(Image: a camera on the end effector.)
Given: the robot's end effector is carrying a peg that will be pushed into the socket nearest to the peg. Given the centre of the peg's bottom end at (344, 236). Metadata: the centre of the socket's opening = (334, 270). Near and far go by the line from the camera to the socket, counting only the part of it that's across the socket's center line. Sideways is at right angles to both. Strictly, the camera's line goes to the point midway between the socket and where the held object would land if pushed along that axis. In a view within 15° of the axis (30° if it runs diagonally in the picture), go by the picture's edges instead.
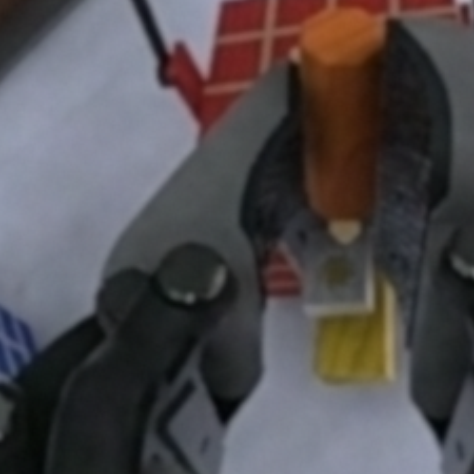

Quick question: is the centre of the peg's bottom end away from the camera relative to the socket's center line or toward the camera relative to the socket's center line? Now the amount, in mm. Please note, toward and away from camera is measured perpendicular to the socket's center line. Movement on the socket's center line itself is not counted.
5.5 mm toward

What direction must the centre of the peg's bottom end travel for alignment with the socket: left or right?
left

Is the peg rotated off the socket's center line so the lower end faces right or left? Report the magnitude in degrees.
13° left

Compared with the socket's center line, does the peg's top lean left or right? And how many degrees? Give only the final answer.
13° right
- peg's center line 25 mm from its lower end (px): (343, 166)
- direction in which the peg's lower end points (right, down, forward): [0.00, 0.66, 0.75]
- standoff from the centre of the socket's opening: 22.6 mm
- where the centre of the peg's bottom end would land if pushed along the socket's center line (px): (365, 277)
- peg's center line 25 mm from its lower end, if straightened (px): (315, 177)
